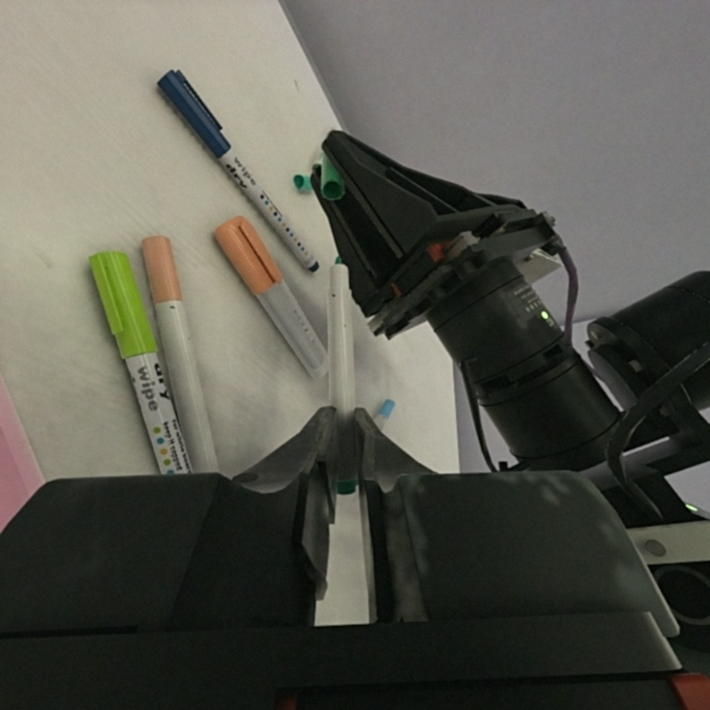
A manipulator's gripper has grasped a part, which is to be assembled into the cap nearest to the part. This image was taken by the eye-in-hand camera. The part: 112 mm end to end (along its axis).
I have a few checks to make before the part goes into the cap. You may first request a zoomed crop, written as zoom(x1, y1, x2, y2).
zoom(210, 140, 440, 370)
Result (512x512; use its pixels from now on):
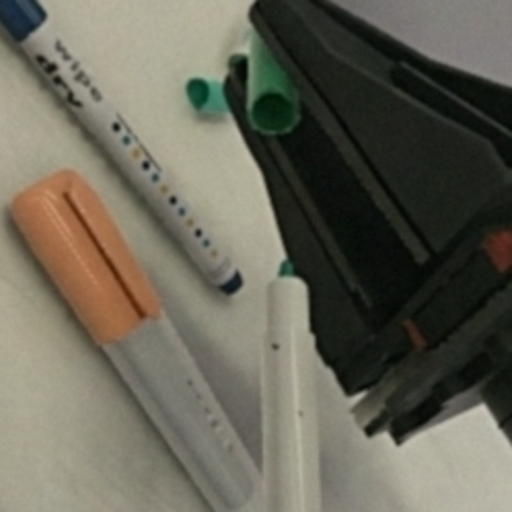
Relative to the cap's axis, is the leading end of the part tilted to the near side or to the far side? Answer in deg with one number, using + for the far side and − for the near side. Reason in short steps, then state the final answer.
If it were straight, the part would be seen about 46° from end-on
It's seen about 62° from end-on
Its rear end leans 62 - 46 = 16° to the far side, so its leading end points to the near side
Answer: -16
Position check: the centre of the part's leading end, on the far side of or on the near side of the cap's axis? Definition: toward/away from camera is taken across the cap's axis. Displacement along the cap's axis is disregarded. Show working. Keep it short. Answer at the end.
Leading end at [285, 260], cap at [273, 113]
Gap along the axis ≈ 35.0 mm
Pushed straight in, it lands at [283, 153]
Its miss has a component of 40.1 px to the far side
Scale that way ≈ 3.69 px/mm
Offset = 40.1 / 3.69 = 10.9 mm
Answer: far side
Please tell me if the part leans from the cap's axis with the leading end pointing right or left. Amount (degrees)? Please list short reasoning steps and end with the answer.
Leading end at [285, 260]
50 mm back along its center line: [291, 477]
If it were straight, that would be at [287, 454]
The difference has a component of 4.7 px right
At about 4.91 px/mm, that's 4.7 / 4.91 = 1.0 mm
Its rear end leans asin(1.0 / 50) = 1° that way, so its leading end points left
Answer: left, 1 degree
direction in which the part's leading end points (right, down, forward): [-0.04, -0.98, 0.18]
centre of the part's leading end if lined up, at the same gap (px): [273, 222]
